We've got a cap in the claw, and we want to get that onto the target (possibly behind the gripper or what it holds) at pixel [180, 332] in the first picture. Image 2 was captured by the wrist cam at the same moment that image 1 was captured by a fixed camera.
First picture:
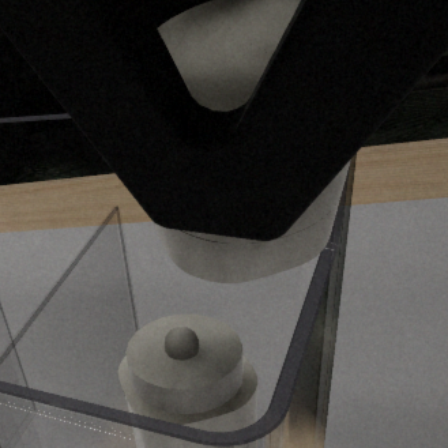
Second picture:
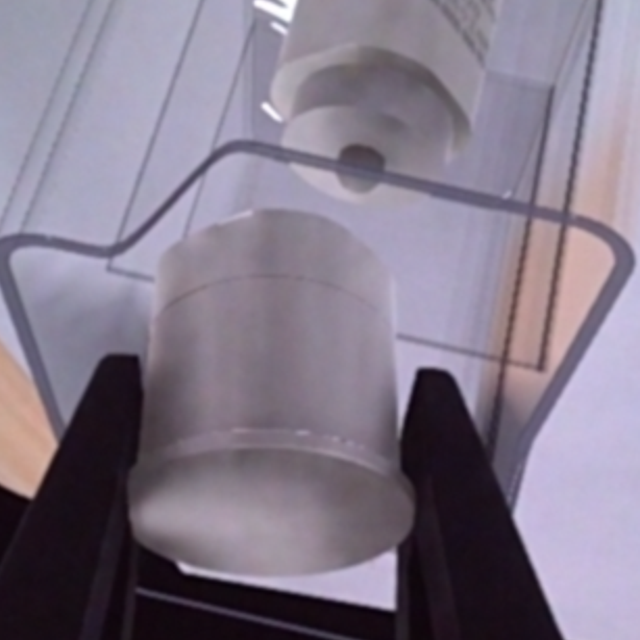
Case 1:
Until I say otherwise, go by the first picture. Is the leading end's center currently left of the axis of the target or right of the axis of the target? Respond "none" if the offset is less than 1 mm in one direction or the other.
Right
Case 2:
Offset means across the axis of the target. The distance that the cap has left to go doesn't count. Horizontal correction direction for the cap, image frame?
left
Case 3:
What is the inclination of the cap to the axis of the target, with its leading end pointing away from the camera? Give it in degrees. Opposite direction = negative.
14
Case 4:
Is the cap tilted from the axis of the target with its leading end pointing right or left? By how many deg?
Left, 4°
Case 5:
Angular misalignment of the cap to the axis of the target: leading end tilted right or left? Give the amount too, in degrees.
Left, 4°
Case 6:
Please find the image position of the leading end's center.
(237, 220)
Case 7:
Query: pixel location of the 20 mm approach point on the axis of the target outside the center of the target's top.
(169, 230)
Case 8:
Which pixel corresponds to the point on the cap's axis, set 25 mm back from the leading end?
(253, 59)
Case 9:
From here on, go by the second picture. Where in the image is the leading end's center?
(275, 285)
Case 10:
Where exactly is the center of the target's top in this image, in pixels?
(354, 186)
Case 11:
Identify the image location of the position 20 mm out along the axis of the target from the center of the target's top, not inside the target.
(315, 339)
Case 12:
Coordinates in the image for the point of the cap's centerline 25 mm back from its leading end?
(268, 507)
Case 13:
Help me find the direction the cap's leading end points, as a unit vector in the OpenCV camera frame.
[0.00, -0.84, 0.54]
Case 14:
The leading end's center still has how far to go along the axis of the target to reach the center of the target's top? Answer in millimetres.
19.1 mm
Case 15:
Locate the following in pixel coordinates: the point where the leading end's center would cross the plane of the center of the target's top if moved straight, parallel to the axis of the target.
(317, 134)
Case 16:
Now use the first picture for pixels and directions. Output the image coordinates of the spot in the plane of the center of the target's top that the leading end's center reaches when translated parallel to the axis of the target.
(239, 321)
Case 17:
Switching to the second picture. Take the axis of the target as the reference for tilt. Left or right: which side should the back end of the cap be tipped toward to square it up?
Left
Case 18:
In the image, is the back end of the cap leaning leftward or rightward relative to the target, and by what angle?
Rightward, 11°
